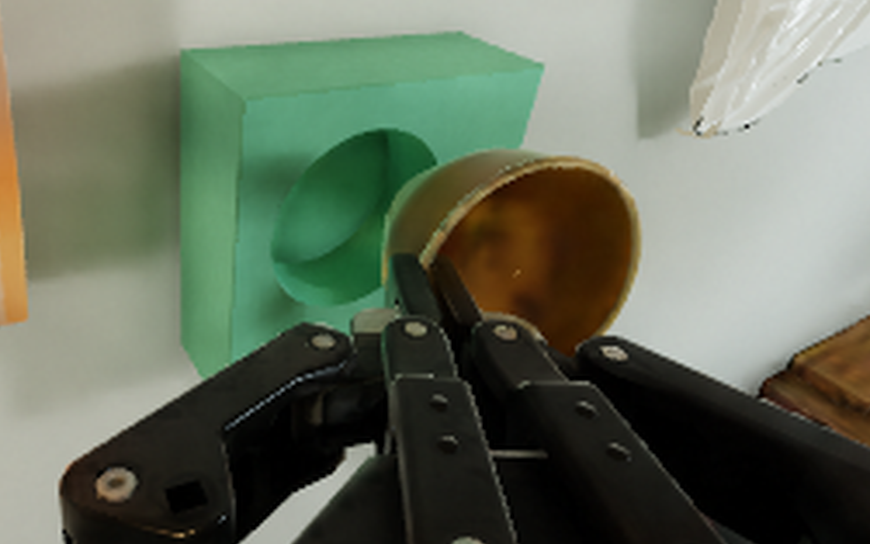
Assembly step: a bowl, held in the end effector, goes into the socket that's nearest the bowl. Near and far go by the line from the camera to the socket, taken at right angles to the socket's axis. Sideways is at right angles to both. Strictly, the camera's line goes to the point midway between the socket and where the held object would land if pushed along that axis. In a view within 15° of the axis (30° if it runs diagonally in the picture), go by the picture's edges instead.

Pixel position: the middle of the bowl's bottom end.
(432, 218)

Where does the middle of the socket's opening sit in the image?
(360, 223)

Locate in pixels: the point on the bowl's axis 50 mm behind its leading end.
(530, 285)

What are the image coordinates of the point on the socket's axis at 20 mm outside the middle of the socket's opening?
(397, 254)

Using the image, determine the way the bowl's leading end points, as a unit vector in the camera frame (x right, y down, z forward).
[-0.32, -0.39, 0.86]

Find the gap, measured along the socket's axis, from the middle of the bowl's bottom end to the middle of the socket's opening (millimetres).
9 mm

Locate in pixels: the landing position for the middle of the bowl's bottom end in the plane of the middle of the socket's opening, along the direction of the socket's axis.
(416, 206)

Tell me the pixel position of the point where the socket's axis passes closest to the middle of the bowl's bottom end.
(375, 236)

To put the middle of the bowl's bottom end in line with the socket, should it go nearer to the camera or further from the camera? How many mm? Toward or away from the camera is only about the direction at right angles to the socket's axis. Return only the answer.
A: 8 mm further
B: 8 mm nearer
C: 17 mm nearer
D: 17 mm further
C

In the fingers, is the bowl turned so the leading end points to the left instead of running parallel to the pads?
yes

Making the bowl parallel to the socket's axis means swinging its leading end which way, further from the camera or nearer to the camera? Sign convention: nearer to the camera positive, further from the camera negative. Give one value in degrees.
13

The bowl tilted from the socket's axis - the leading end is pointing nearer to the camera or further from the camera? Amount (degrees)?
further, 13 degrees

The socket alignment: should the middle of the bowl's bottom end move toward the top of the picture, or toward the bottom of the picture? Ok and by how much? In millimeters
down, 16 mm
